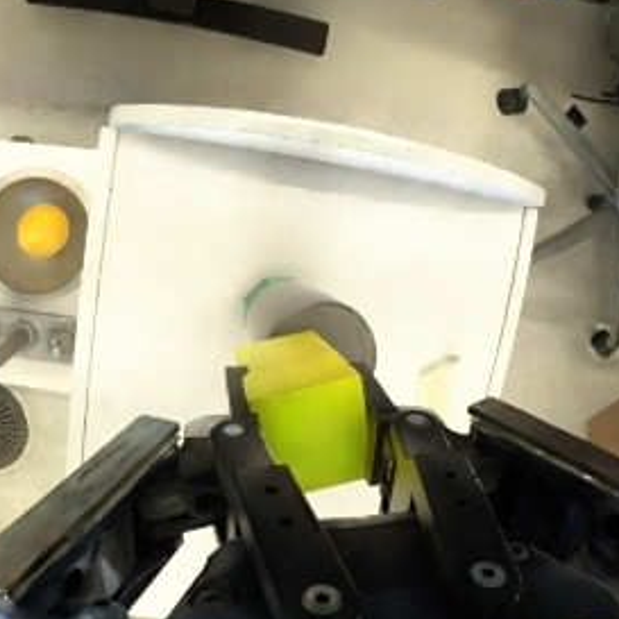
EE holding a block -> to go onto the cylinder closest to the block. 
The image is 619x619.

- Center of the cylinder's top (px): (322, 361)
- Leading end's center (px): (280, 378)
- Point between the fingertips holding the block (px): (294, 393)
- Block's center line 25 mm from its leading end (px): (292, 399)
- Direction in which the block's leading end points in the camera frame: [0.00, -0.16, 0.99]
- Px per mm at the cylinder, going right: 2.6
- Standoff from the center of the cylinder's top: 3.5 mm
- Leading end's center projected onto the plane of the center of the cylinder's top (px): (278, 375)
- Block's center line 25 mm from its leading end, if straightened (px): (293, 401)
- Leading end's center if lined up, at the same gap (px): (324, 364)

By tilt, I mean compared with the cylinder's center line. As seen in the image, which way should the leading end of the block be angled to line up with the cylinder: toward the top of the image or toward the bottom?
top

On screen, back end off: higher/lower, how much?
Higher, 2°

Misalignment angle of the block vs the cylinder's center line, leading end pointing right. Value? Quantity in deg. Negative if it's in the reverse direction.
1

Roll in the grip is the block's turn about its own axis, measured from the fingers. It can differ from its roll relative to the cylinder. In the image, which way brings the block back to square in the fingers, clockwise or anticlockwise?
clockwise

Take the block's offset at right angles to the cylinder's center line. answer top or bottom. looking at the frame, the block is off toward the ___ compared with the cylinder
bottom
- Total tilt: 2 degrees
